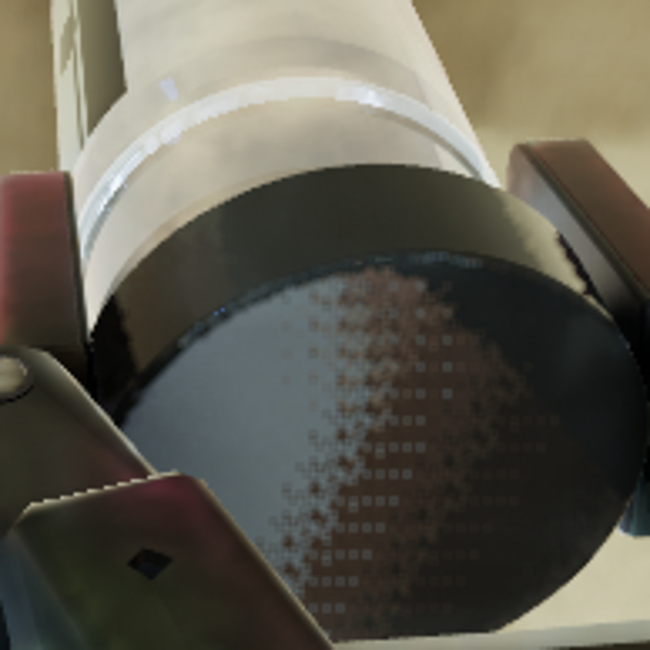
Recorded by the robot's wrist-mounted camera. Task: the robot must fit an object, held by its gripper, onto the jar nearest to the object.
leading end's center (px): (336, 386)
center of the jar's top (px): (310, 360)
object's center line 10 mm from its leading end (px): (364, 466)
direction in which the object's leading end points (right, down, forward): [-0.09, -0.58, 0.81]
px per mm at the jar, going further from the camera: 9.1
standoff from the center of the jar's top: 7.7 mm
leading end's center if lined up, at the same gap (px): (322, 412)
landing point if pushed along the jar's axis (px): (323, 334)
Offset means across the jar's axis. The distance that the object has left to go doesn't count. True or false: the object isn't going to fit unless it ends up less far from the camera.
False
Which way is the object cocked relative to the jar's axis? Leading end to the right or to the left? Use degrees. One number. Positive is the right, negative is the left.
-3.6
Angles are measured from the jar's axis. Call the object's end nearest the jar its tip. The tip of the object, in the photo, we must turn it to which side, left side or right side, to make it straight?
right
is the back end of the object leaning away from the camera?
yes
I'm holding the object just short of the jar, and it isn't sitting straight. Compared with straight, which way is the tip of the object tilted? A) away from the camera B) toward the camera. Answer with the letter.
B
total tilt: 5.6 degrees
